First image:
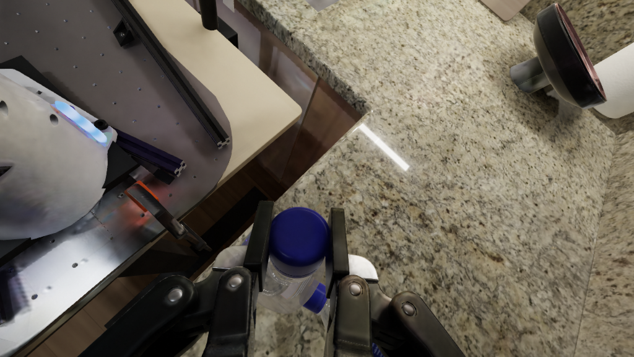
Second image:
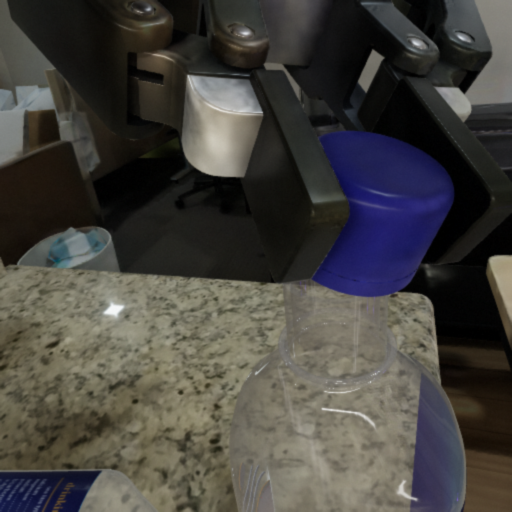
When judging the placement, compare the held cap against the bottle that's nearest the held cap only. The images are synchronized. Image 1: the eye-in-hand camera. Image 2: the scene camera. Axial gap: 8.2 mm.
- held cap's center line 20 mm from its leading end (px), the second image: (376, 169)
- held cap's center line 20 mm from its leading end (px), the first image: (299, 233)
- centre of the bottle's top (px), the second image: (334, 273)

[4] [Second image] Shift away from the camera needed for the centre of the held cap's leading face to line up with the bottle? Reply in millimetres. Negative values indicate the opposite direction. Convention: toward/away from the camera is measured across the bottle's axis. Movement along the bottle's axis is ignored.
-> 2.9

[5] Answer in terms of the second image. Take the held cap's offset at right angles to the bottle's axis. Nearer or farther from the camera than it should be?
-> nearer

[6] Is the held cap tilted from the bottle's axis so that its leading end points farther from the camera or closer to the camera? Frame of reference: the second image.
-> farther

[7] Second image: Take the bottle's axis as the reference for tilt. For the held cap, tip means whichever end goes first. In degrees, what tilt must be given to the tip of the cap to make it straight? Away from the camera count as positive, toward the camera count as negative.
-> -11°
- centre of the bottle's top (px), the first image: (296, 258)

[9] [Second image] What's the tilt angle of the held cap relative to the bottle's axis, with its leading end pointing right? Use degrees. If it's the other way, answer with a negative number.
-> -16

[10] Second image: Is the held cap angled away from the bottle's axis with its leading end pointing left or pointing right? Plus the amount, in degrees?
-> left, 16 deg
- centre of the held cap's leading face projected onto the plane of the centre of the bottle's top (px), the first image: (294, 250)
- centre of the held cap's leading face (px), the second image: (347, 248)
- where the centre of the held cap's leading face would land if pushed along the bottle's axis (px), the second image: (347, 280)
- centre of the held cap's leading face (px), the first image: (297, 249)
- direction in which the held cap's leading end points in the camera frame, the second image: [-0.14, 0.75, 0.65]
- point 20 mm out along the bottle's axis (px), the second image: (332, 194)
